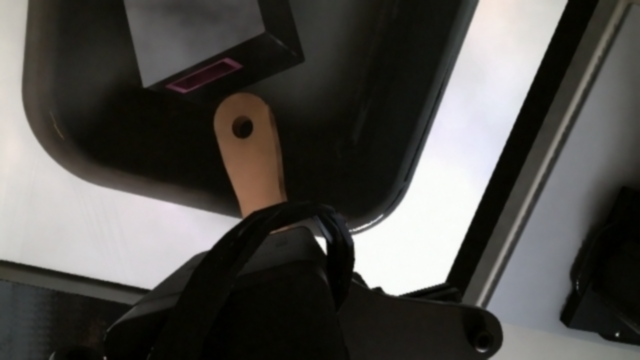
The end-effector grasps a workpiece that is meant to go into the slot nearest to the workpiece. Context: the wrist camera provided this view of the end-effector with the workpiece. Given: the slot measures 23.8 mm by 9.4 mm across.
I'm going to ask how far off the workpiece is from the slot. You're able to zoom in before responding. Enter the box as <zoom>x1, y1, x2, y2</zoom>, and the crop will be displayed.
<zoom>90, 30, 300, 240</zoom>
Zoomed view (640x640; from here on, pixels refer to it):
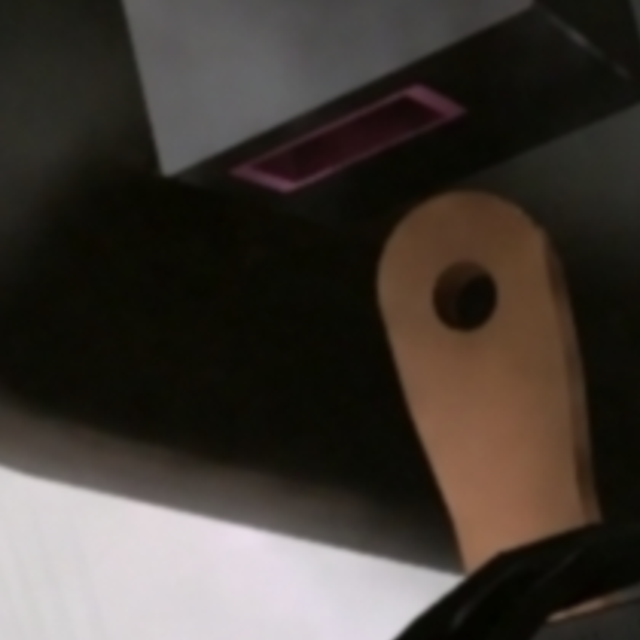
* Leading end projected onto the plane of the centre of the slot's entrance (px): (434, 137)
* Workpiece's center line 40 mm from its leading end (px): (525, 504)
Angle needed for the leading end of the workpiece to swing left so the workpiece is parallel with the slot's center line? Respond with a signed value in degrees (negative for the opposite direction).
+0.5
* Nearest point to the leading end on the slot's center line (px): (364, 209)
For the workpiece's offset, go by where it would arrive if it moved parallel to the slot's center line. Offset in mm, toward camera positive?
-3.8 mm
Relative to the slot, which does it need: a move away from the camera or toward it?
toward
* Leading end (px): (451, 202)
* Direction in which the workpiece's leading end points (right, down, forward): [-0.26, -0.96, 0.13]
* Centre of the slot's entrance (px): (348, 141)
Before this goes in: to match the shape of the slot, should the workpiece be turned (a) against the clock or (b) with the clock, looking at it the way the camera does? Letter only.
a
